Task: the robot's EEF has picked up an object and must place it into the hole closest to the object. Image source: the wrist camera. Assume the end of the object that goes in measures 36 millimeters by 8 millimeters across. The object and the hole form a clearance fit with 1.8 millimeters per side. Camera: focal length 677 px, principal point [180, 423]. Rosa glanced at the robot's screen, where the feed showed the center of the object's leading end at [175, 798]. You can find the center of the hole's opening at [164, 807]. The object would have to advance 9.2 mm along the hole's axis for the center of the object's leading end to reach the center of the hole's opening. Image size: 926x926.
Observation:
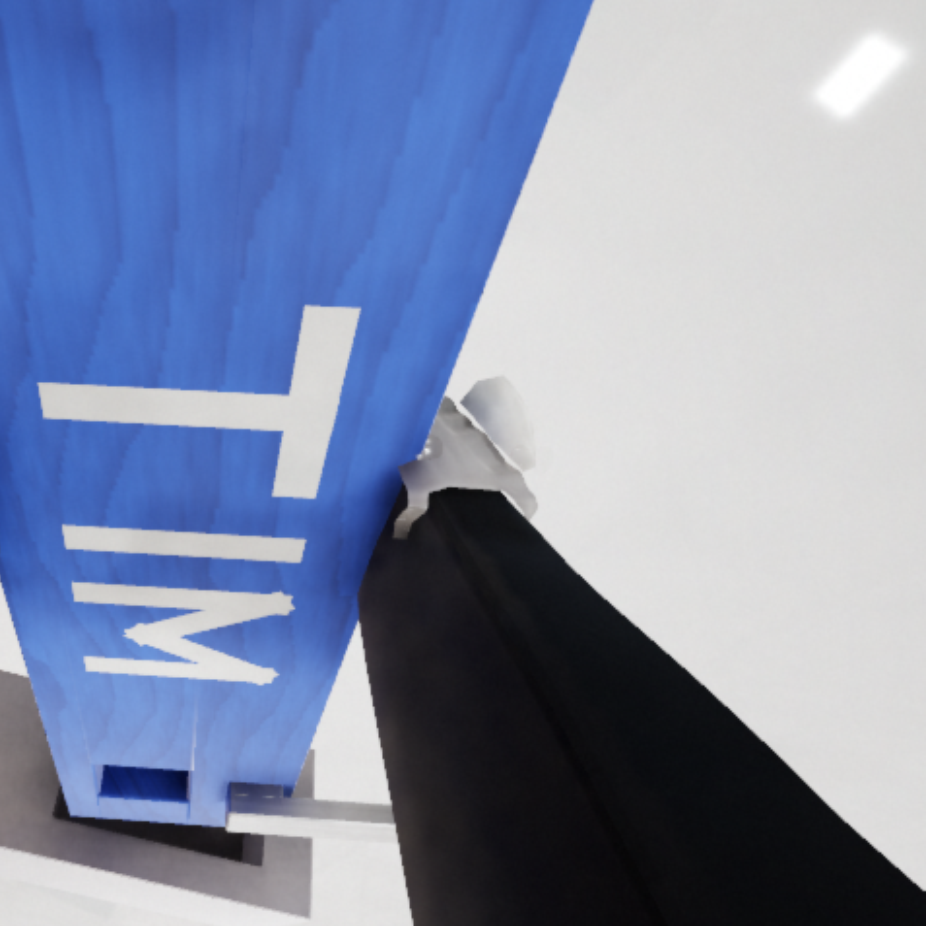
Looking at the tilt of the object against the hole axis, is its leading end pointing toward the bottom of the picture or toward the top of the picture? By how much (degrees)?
down, 6°
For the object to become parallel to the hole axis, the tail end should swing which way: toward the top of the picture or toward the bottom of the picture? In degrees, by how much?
down, 6°
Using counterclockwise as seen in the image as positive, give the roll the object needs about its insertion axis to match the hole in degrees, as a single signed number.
-5
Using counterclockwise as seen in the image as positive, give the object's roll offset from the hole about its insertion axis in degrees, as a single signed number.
5
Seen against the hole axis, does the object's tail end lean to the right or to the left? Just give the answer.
left
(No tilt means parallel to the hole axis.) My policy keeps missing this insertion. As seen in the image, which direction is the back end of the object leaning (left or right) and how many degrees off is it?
Left, 13 degrees
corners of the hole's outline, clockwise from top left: [69, 748], [267, 797], [262, 867], [51, 817]
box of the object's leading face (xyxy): [69, 767, 278, 831]
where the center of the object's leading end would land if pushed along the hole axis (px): [163, 808]
